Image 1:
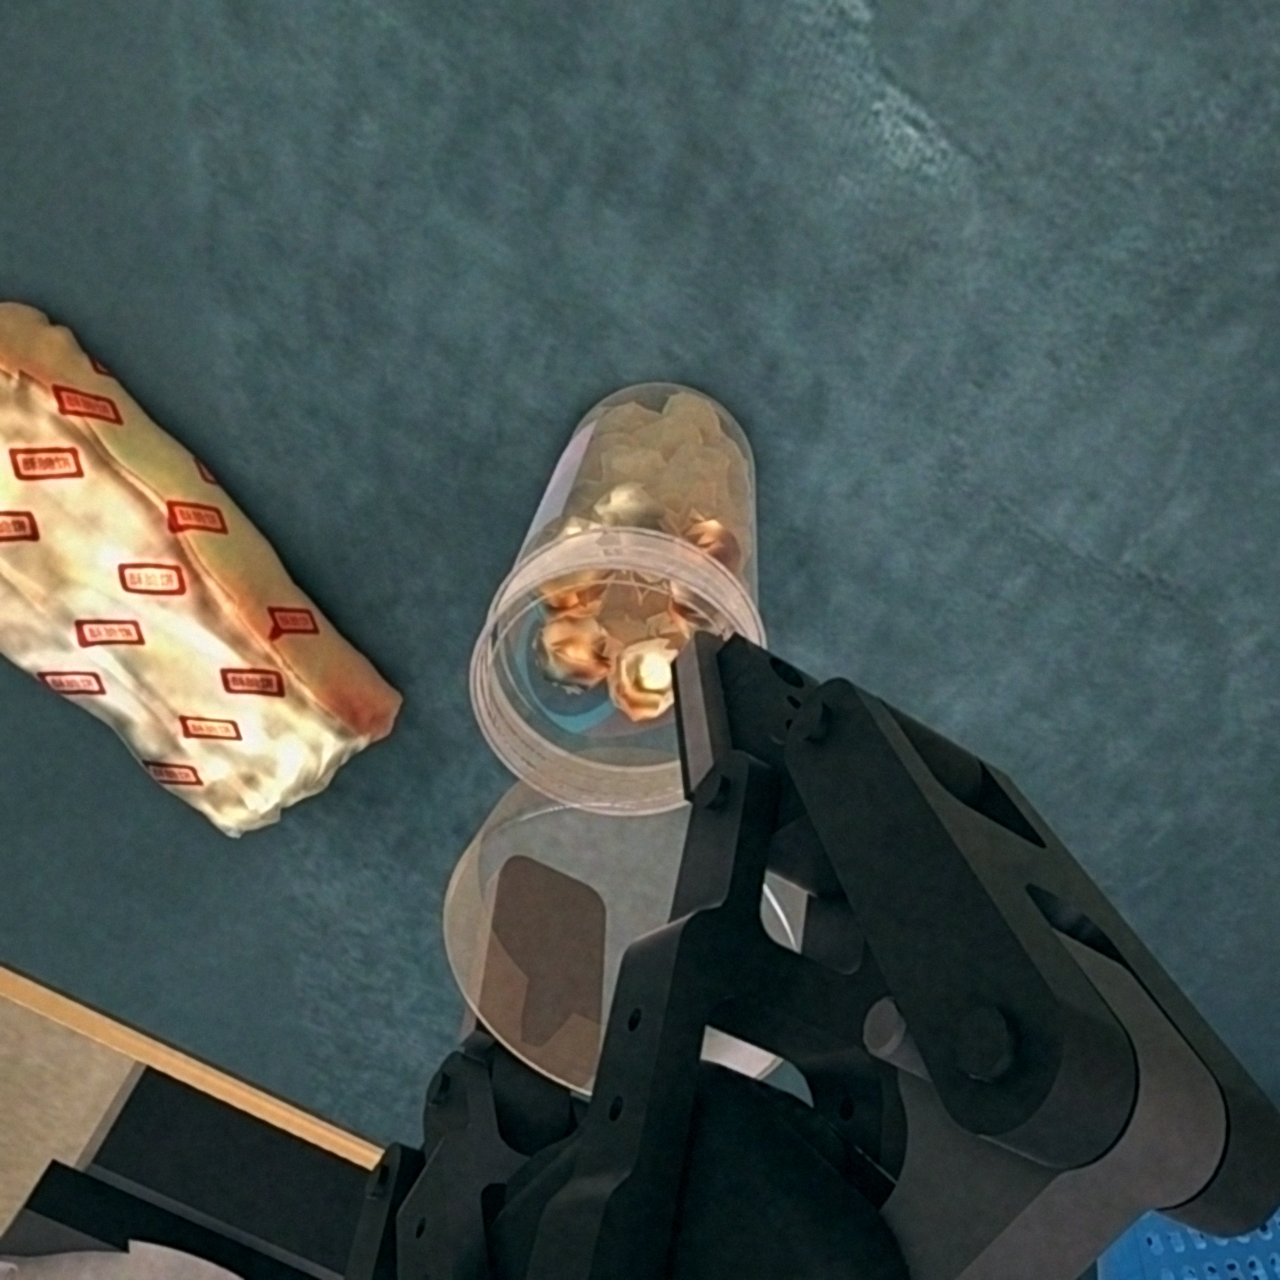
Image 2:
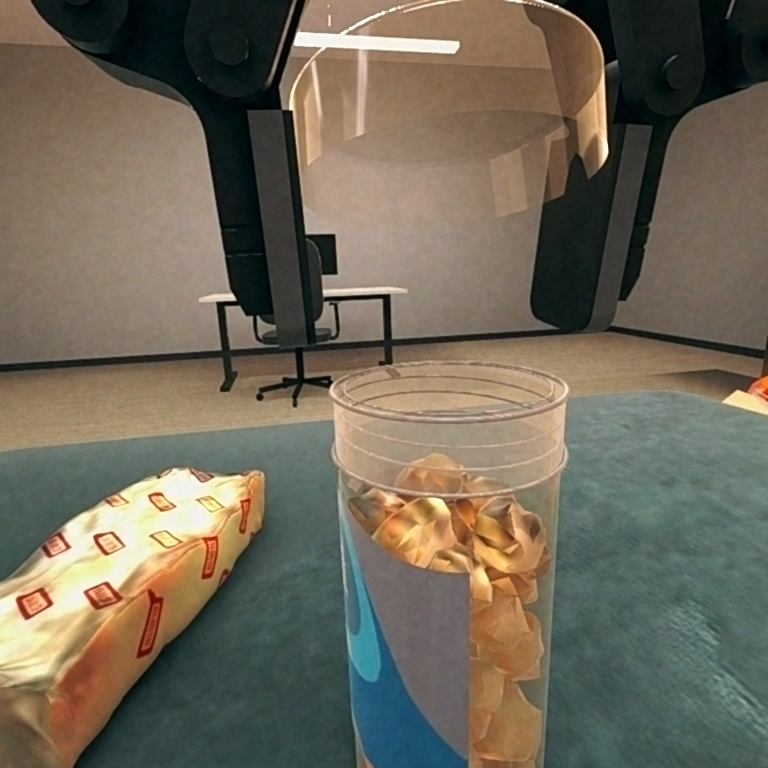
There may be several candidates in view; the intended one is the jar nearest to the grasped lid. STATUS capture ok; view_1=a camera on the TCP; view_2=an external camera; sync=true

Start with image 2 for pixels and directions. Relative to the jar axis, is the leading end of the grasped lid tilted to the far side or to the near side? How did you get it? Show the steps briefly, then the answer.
Leading end at x=445, y=187
10 mm back along its center line: x=441, y=132
If it were straight, that would be at x=444, y=128
The difference has a component of 2.6 px to the far side
At about 1.55 px/mm, that's 2.6 / 1.55 = 1.7 mm
Its back end leans asin(1.7 / 10) = 10° that way, so its leading end points to the near side
=> Near side

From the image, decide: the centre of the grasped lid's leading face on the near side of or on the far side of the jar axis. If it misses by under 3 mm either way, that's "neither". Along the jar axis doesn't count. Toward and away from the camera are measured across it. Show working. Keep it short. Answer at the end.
Image 2: leading end at x=445, y=187, jar at x=445, y=382
Image 1: leading end at x=643, y=902, jar at x=616, y=698
Let g be the gap along the axis, d the offset away from image 2's camera, and s the offset to the right in image 2
s ≈ 0.1 mm
In image 2 it looks 36.3 mm out along the axis: 0.97 g + 0.24 d = 36.3
In image 1 it looks 10.1 mm across the axis (right is positive): -0.73 d + 0.68 s = 10.1
Solving: g = 40.8 mm, d = -13.7 mm
=> Near side

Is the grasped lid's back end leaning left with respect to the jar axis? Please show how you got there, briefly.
Leading end at x=445, y=187
10 mm back along its center line: x=441, y=132
If it were straight, that would be at x=444, y=128
The difference has a component of 3.2 px left
At about 5.53 px/mm, that's 3.2 / 5.53 = 0.6 mm
Its back end leans asin(0.6 / 10) = 3° that way, so its leading end points right
=> Yes
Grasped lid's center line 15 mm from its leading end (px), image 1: x=619, y=966
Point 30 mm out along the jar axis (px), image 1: x=596, y=800
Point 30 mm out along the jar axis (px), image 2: x=444, y=250
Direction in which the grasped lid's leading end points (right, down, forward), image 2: [0.07, 1.00, 0.06]
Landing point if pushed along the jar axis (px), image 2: x=445, y=398
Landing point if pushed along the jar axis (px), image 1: x=661, y=749

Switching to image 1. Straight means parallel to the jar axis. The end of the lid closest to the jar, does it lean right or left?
It leans right.

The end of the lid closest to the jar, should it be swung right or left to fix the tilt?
It should be swung left.

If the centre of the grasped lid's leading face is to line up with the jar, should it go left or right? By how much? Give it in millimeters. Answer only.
Left, 9.7 mm
